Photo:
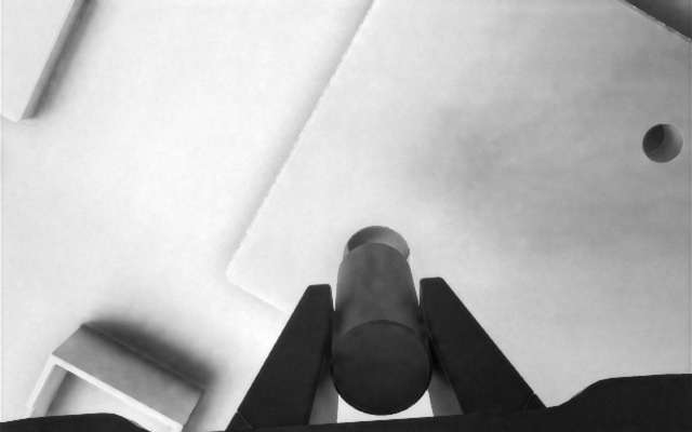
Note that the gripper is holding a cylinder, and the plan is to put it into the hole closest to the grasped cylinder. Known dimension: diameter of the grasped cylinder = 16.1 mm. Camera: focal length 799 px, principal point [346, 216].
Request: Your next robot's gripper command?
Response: Swing the cylinder's back end 4° left, pivoting on its leading end. Move the cylinder 3 mm away from the camera. Then guide it straight in.

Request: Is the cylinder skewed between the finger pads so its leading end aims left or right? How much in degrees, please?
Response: 0°
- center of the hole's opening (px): [377, 258]
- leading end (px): [374, 278]
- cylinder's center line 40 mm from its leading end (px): [379, 347]
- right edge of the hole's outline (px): [411, 263]
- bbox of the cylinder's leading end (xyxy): [337, 242, 411, 313]
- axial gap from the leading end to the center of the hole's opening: 26 mm
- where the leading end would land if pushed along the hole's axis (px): [378, 246]
